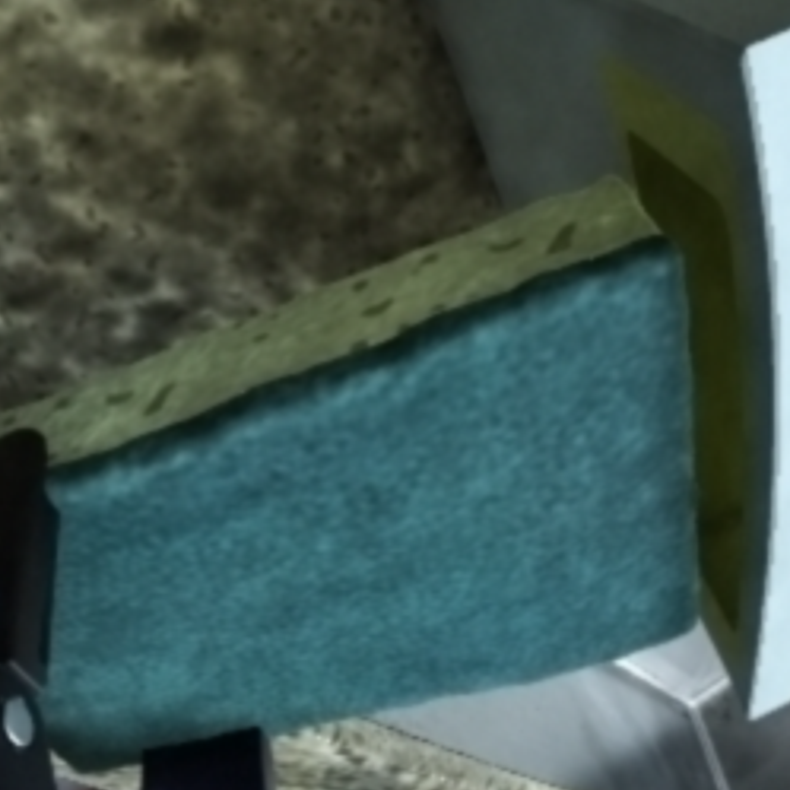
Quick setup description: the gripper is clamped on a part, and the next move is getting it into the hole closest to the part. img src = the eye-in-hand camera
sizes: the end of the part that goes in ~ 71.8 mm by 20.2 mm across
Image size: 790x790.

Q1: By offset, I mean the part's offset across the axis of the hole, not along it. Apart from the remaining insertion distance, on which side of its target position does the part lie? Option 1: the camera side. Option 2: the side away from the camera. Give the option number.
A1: 2
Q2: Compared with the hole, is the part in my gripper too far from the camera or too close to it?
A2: It's too far from the camera.
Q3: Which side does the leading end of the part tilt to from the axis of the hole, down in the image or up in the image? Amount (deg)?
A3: Down, 4°
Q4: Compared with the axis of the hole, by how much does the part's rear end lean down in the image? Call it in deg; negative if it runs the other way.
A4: -4
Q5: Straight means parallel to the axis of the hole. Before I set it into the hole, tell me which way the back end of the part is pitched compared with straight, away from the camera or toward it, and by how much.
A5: Away from the camera by 4°
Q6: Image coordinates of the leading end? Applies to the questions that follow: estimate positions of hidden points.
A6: (683, 427)
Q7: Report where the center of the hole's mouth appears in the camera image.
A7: (701, 415)
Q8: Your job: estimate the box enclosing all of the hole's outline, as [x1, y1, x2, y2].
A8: [627, 130, 743, 628]
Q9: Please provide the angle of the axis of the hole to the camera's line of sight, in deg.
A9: 72°
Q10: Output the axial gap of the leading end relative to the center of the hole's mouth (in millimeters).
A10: 2.0 mm
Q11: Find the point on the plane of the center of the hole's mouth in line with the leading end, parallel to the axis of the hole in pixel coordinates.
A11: (696, 421)
